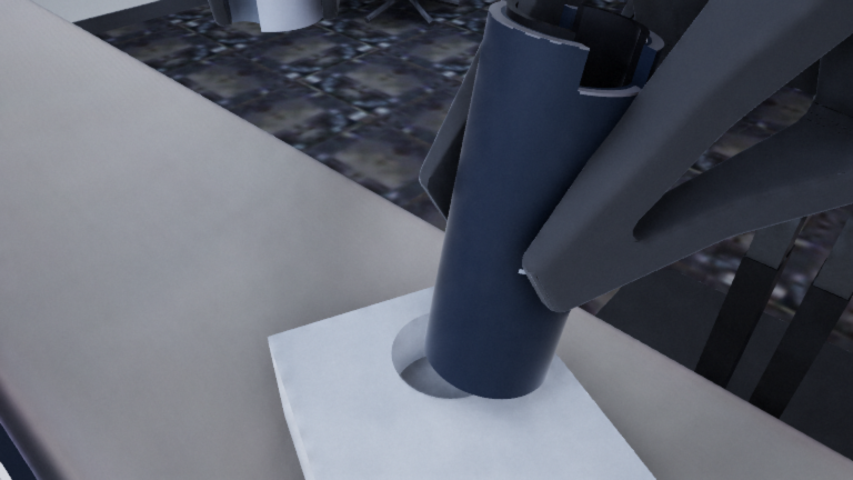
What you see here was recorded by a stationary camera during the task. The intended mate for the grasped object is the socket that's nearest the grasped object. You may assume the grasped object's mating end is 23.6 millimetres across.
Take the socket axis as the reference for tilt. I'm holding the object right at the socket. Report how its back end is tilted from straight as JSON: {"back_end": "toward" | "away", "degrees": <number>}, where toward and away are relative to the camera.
{"back_end": "away", "degrees": 6}
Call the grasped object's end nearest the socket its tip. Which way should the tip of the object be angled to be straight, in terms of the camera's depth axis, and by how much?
Away from the camera, 6°
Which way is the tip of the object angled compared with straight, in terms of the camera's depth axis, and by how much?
Toward the camera, 6°
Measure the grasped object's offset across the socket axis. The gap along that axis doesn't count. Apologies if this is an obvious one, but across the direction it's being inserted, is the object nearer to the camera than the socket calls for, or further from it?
nearer
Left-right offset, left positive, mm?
-7.4 mm
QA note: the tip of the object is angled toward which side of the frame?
Left
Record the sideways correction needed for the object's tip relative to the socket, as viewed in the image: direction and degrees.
Right, 7°
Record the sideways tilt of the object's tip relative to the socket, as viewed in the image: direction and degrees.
Left, 7°
